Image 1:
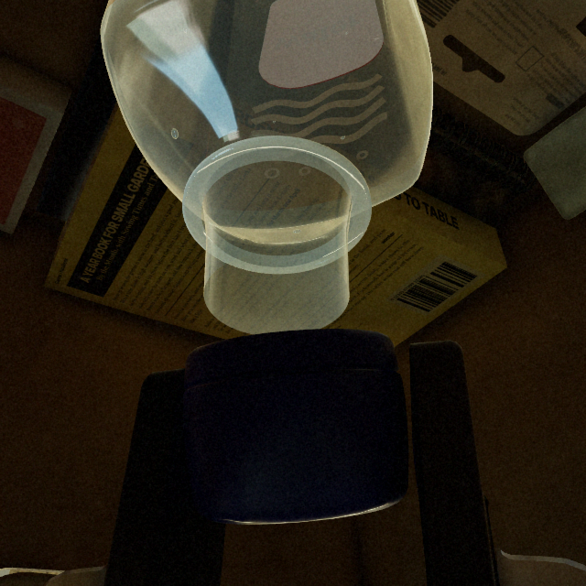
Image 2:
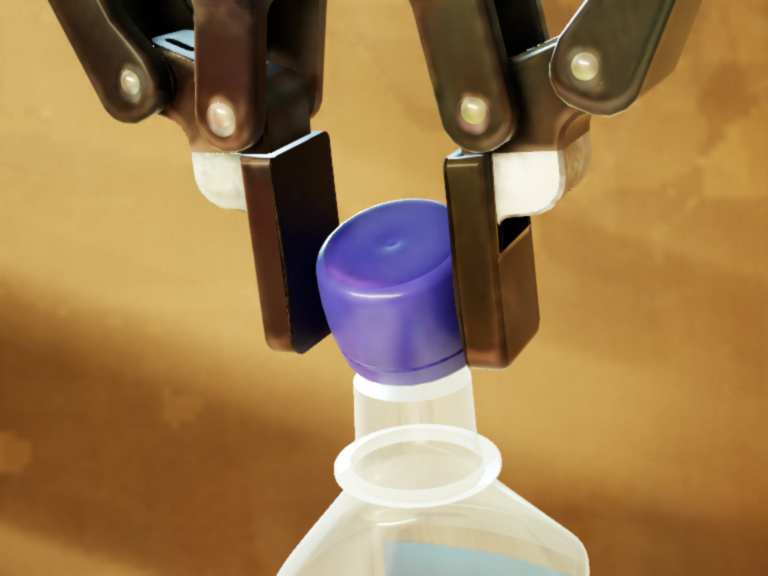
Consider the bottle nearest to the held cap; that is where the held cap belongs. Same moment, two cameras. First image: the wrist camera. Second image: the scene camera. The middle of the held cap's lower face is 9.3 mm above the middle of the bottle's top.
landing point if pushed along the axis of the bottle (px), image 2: [422, 377]
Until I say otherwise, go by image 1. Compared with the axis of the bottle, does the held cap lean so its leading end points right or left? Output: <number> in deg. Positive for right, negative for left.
-5
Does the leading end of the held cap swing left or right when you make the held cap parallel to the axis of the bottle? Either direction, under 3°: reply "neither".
right
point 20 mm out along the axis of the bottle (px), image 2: [405, 278]
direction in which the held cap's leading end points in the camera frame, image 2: [0.24, 0.75, 0.61]
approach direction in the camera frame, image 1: [-0.01, -0.81, 0.59]
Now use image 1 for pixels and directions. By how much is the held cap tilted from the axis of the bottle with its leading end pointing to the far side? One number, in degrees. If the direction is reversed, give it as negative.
-22
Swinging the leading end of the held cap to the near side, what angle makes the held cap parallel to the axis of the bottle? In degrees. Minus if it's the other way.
-22
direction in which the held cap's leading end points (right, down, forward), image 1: [-0.08, -0.97, 0.25]
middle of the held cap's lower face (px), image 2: [419, 332]
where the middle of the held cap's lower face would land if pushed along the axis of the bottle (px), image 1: [289, 297]
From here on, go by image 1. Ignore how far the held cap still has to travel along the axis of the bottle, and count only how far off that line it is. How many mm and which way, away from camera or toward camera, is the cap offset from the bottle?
1 mm toward the camera.
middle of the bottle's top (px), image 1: [276, 299]
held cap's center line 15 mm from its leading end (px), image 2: [400, 272]
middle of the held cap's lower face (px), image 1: [289, 348]
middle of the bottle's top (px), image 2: [412, 376]
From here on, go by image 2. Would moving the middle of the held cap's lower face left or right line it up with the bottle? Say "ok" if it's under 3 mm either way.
ok
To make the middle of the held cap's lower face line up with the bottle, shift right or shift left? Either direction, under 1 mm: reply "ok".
left
